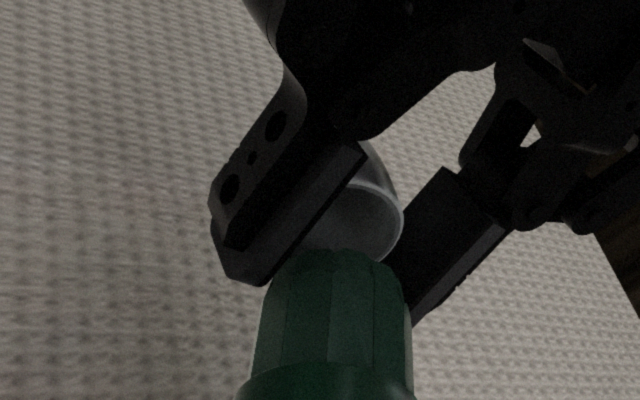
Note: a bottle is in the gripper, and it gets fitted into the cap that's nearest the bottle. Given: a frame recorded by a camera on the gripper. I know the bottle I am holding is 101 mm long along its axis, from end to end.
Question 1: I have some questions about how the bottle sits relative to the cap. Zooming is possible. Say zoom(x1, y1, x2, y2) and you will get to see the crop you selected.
zoom(220, 110, 510, 400)
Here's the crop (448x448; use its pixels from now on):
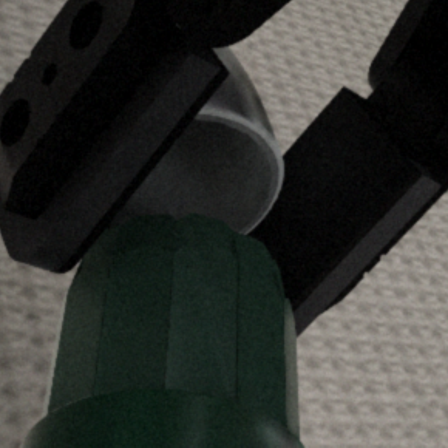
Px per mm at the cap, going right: 6.6
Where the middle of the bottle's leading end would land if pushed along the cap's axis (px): (161, 212)
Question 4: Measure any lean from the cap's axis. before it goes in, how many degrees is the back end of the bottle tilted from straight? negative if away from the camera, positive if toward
+9°
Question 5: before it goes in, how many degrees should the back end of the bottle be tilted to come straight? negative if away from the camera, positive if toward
-9°
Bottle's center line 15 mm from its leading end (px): (173, 366)
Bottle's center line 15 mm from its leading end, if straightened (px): (202, 371)
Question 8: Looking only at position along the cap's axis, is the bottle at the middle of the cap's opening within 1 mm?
No
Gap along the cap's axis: 13.1 mm
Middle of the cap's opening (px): (161, 198)
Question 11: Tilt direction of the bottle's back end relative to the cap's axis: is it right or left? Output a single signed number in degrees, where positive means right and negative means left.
-14
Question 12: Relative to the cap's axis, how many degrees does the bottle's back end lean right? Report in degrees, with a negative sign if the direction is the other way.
-14
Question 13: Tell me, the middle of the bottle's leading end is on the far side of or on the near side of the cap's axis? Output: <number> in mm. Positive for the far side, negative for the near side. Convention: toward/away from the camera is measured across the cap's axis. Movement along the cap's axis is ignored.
+3.3
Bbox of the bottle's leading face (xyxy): [76, 208, 283, 345]
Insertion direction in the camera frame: [-0.20, -0.73, 0.66]
